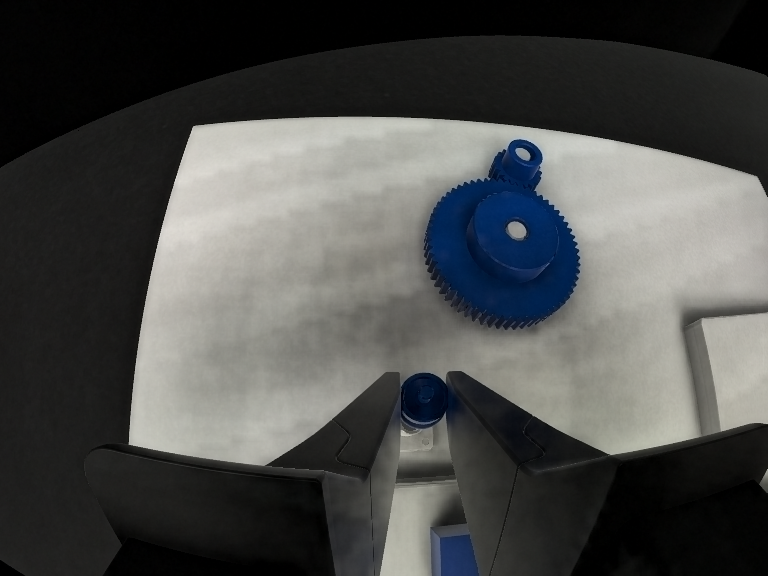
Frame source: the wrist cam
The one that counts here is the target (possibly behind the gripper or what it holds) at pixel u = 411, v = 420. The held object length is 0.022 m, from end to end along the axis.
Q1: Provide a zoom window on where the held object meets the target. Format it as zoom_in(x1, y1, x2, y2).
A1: zoom_in(360, 340, 470, 450)
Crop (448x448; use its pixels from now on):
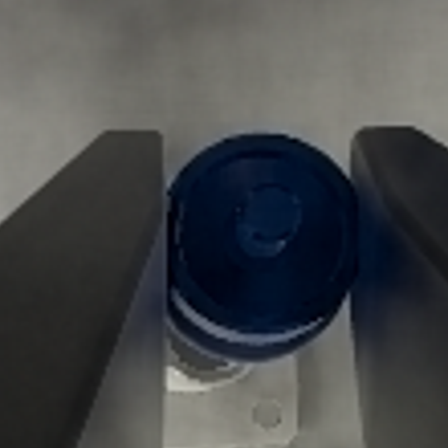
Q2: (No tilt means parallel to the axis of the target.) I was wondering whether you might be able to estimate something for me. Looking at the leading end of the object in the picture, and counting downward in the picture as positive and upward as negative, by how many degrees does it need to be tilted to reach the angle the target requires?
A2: -2°
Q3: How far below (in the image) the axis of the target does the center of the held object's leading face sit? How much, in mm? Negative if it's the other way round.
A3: -4.3
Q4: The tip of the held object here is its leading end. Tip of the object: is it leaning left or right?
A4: Right.
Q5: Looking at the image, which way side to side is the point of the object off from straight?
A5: Right
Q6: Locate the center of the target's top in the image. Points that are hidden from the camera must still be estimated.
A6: (210, 329)
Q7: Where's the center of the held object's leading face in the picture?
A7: (248, 266)
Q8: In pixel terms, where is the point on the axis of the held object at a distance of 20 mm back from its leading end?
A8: (268, 216)
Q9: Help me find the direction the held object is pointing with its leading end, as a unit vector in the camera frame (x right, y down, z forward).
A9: [0.03, 0.43, 0.90]
